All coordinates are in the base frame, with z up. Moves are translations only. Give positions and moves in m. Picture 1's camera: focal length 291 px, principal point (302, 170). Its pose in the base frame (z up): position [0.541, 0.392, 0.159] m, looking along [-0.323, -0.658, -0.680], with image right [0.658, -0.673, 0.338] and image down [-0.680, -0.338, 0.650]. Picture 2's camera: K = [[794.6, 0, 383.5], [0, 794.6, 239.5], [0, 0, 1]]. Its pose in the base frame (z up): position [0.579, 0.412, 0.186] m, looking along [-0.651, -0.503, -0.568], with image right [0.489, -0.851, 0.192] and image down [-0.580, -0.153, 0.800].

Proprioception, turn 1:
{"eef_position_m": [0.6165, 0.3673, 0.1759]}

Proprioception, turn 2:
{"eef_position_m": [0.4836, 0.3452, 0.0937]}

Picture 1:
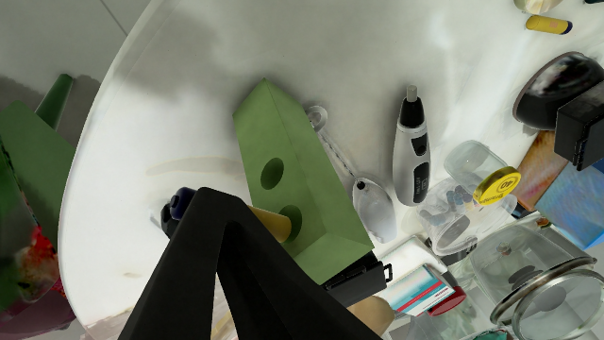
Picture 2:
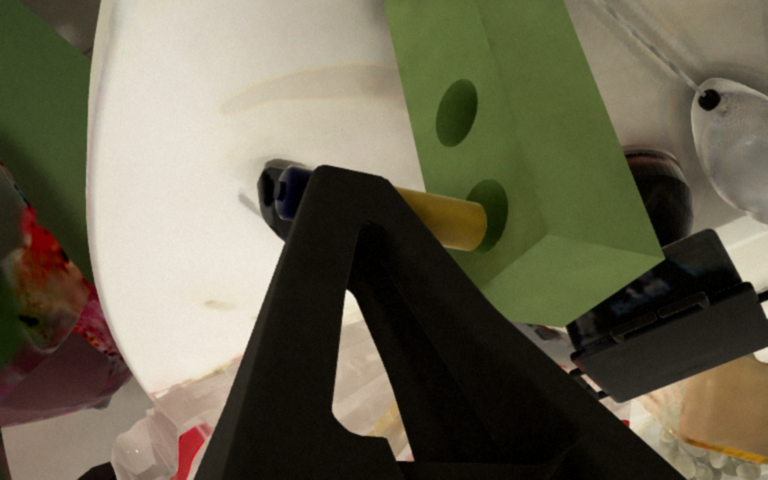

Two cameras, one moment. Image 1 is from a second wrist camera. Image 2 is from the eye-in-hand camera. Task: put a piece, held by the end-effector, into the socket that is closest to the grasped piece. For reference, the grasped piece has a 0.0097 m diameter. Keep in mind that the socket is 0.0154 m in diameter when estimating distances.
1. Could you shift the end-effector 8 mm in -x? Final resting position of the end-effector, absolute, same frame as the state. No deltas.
[0.4756, 0.3452, 0.0937]
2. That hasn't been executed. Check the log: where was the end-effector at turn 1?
[0.6165, 0.3673, 0.1759]
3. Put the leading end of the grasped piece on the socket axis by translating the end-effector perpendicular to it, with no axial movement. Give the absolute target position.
[0.4840, 0.3452, 0.0906]
